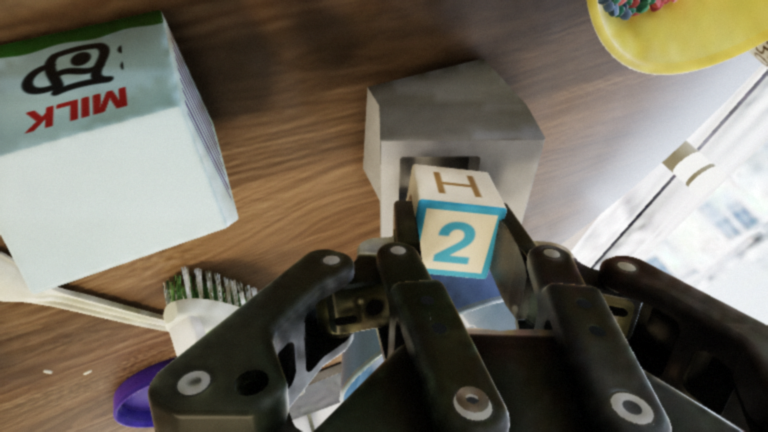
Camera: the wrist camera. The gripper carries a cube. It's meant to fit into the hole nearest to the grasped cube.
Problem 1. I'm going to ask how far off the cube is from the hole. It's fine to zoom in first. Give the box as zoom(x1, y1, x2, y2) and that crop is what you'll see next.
zoom(390, 130, 550, 290)
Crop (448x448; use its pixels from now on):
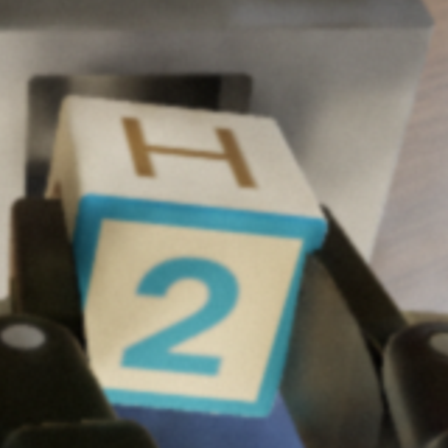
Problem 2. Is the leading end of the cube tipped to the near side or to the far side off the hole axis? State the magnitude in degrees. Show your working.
Leading end at (149, 199)
30 mm back along its center line: (180, 312)
If it were straight, that would be at (177, 347)
The difference has a component of 30.5 px to the near side
At about 5.53 px/mm, that's 30.5 / 5.53 = 5.5 mm
Its back end leans asin(5.5 / 30) = 11° that way, so its leading end points to the far side
Final answer: far side, 11°
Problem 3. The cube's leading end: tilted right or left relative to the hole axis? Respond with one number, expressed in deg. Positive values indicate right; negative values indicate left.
-2
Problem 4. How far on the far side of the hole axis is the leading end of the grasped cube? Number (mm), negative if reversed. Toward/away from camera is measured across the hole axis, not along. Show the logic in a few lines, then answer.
Leading end at (149, 199), hole at (132, 164)
Gap along the axis ≈ 9.2 mm
Pushed straight in, it lands at (141, 160)
Its miss has a component of 2.0 px to the near side
Scale that way ≈ 5.19 px/mm
Offset = 2.0 / 5.19 = 0.4 mm
Final answer: -0.4
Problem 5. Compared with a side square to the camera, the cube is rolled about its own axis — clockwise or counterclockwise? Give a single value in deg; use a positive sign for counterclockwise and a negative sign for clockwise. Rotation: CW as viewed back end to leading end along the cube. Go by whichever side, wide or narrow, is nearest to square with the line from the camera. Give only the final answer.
-25
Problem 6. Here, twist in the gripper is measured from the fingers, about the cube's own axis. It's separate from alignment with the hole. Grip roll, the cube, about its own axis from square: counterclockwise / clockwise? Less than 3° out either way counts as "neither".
clockwise
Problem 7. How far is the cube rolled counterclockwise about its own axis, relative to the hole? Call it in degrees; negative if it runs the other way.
-7
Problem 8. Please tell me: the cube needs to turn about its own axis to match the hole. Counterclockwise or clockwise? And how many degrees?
counterclockwise, 7°
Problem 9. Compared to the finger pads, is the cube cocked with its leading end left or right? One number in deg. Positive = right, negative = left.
0
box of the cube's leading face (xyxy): [30, 91, 276, 297]
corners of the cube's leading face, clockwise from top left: (62, 91), (276, 115), (227, 297), (30, 277)
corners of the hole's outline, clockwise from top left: (28, 75), (254, 73), (225, 244), (23, 246)
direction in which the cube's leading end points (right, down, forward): [-0.02, -0.50, 0.86]
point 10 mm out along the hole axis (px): (139, 206)
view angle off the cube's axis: 29°
